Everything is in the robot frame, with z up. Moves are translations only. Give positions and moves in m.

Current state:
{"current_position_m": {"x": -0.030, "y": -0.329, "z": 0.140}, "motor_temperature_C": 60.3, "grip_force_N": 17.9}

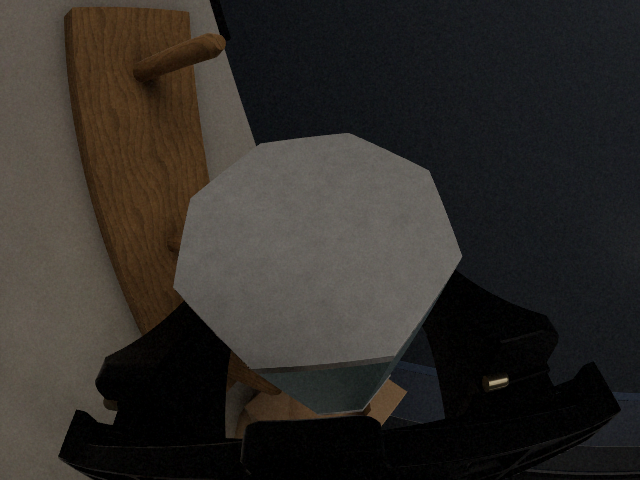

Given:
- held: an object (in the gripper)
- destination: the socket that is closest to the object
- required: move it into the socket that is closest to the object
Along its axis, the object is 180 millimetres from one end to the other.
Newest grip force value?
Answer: 17.9 N
